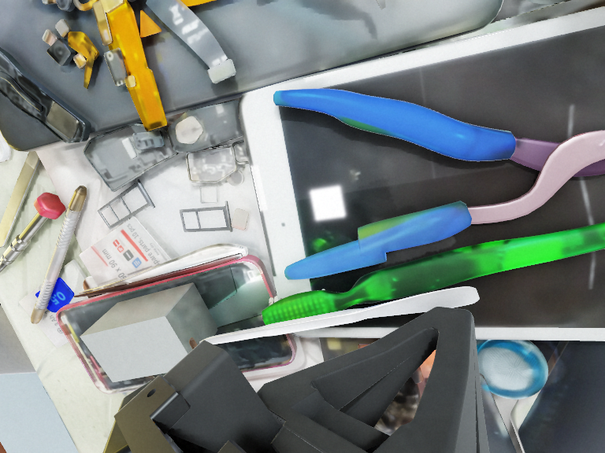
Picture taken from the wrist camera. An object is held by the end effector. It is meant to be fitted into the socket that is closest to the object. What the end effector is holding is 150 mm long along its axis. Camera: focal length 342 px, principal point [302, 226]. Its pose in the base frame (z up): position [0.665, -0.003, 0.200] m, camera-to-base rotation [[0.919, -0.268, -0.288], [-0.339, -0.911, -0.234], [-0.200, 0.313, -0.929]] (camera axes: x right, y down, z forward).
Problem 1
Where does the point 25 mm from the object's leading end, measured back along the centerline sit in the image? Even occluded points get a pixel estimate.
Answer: [231, 337]
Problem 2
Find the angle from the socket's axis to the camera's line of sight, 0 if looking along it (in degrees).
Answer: 52
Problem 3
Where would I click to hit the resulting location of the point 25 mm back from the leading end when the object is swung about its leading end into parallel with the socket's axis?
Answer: [236, 335]
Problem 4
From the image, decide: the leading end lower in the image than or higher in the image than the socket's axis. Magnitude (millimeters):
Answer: 0.3 mm higher
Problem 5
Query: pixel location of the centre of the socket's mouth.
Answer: [193, 344]
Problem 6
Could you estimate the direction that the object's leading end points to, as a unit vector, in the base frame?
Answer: [-0.98, -0.08, -0.17]
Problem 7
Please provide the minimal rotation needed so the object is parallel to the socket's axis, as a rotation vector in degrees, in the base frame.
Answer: [0, 10, -5]
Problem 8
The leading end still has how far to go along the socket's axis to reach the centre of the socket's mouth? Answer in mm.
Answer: 2.1 mm
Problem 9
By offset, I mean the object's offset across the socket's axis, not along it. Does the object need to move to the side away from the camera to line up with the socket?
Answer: No
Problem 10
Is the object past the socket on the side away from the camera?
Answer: Yes
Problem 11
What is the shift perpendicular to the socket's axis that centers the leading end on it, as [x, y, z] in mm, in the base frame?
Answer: [0.0, 1.1, 2.5]
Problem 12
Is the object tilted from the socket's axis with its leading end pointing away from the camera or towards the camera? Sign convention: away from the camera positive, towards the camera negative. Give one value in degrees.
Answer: 11
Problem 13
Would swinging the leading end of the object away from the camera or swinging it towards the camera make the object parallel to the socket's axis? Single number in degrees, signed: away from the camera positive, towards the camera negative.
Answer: -11
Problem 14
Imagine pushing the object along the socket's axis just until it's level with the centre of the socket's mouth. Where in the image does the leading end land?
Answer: [196, 343]
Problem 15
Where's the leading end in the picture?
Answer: [199, 342]
